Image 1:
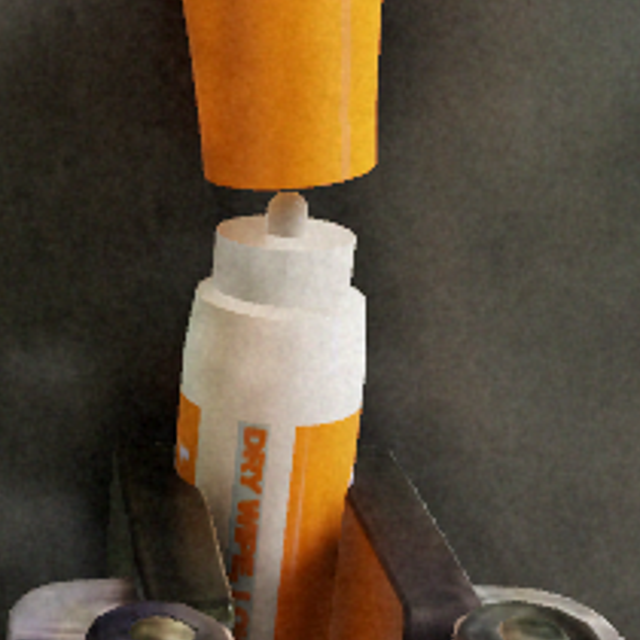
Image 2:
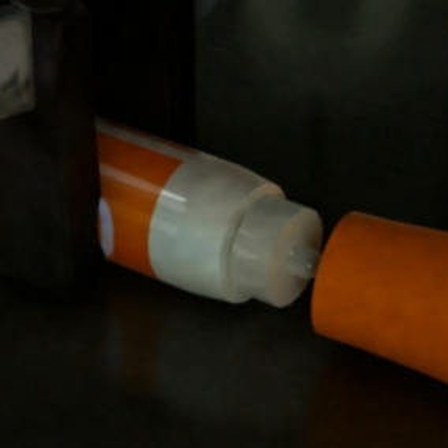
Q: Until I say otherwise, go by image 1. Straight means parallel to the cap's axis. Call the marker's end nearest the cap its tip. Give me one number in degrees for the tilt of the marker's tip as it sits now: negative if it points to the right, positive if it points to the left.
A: -8°

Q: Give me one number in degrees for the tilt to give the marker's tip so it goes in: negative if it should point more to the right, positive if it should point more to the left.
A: +8°

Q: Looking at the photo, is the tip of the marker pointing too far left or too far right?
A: It's pointing too far right.
